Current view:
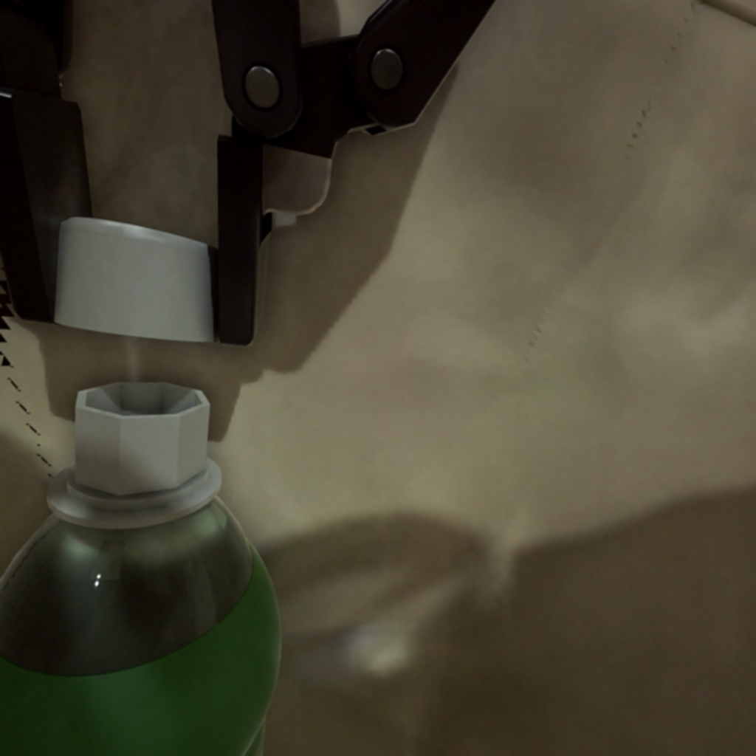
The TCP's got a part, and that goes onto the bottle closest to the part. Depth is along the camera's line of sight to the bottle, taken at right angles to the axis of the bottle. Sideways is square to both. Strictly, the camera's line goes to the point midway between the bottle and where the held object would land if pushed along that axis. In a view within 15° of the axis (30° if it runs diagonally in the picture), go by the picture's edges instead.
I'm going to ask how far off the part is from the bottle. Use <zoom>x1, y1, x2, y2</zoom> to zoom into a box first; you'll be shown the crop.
<zoom>60, 170, 310, 420</zoom>
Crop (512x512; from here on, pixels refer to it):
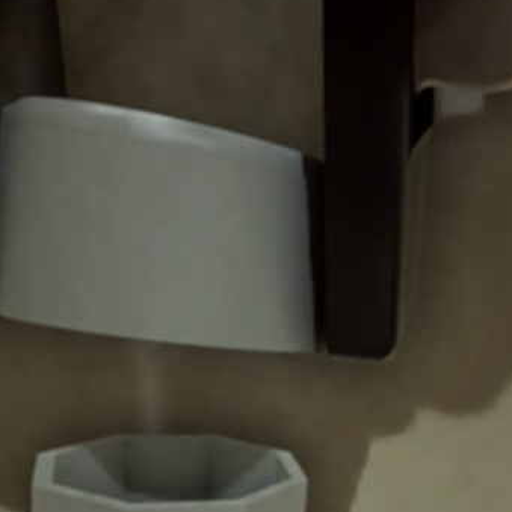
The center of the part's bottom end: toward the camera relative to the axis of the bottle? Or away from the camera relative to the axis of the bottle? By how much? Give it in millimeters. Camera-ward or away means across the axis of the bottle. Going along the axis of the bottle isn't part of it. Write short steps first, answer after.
Leading end at (176, 329), bottle at (178, 466)
Gap along the axis ≈ 12.9 mm
Pushed straight on, it lands at (171, 448)
Its miss has a component of 16.9 px away from the camera
Scale that way ≈ 2.98 px/mm
Offset = 16.9 / 2.98 = 5.7 mm
Final answer: Away, 5.7 mm
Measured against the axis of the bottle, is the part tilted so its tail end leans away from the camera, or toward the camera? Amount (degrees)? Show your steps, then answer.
If it were straight, the part would be seen about 80° from end-on
It's seen about 86° from end-on
Its tail end leans 86 - 80 = 6° away from the camera, so its leading end points toward the camera
Final answer: Away, 6°
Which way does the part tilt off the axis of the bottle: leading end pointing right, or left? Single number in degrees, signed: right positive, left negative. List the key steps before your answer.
Leading end at (176, 329)
10 mm back along its center line: (184, 232)
If it were straight, that would be at (181, 232)
The difference has a component of 3.7 px right
At about 11.53 px/mm, that's 3.7 / 11.53 = 0.3 mm
Its tail end leans asin(0.3 / 10) = 2° that way, so its leading end points left
Final answer: -2
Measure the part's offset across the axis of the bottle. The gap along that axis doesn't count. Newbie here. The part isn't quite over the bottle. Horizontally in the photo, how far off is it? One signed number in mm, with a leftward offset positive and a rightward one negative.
+0.7 mm
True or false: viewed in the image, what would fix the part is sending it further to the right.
True
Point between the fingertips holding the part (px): (190, 301)
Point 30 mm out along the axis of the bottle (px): (193, 161)
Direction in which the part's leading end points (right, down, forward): [-0.15, 0.98, 0.12]
